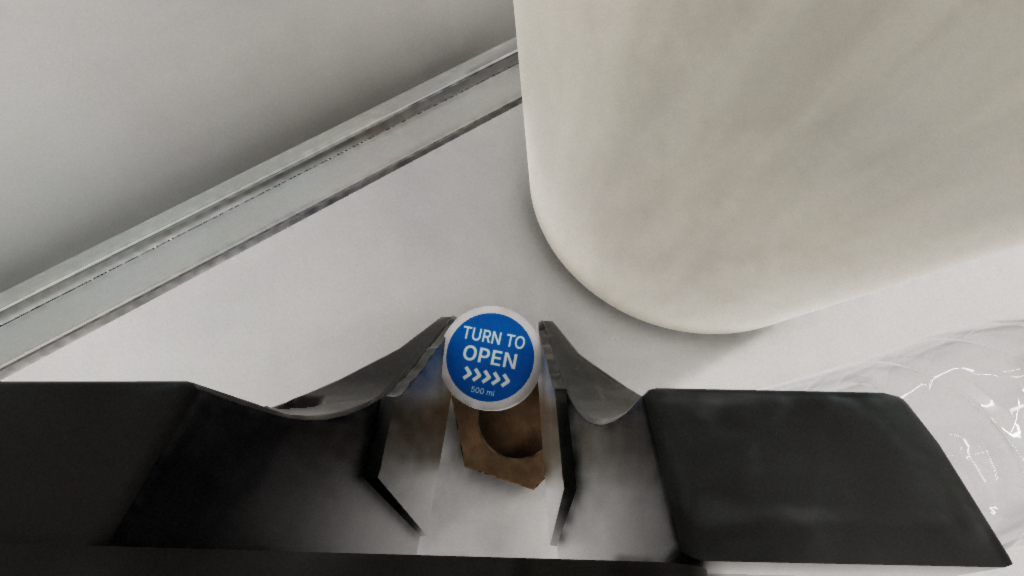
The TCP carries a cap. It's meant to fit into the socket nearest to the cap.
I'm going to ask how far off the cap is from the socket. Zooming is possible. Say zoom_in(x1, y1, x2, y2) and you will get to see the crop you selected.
zoom_in(400, 280, 650, 530)
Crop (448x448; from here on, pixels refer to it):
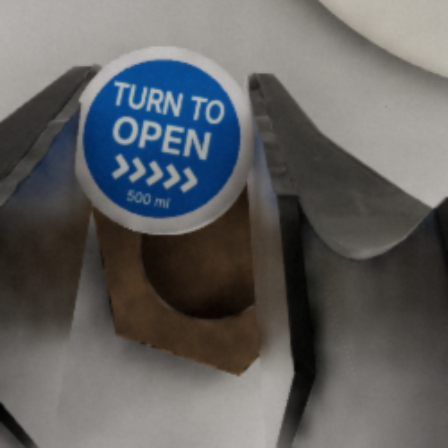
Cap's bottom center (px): (169, 147)
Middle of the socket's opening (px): (209, 243)
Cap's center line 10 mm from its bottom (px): (165, 141)
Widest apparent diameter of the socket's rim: 154 px
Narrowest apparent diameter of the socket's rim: 147 px
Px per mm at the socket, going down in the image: 4.9
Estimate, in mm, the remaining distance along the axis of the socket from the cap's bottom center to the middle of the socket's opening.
Unclear when looking along the axis: roughly 27 to 46 mm. A side view would settle it.
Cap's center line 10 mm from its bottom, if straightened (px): (165, 138)
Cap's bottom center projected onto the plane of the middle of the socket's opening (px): (179, 171)
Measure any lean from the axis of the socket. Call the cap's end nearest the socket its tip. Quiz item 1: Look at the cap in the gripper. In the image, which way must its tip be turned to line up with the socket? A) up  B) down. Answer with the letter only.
B
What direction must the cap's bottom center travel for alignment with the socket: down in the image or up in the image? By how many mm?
15.2 mm down
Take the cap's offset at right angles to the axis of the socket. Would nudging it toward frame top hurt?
Yes
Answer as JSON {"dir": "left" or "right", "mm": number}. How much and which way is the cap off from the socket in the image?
{"dir": "left", "mm": 6.6}
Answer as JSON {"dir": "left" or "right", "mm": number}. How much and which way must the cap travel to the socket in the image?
{"dir": "right", "mm": 6.6}
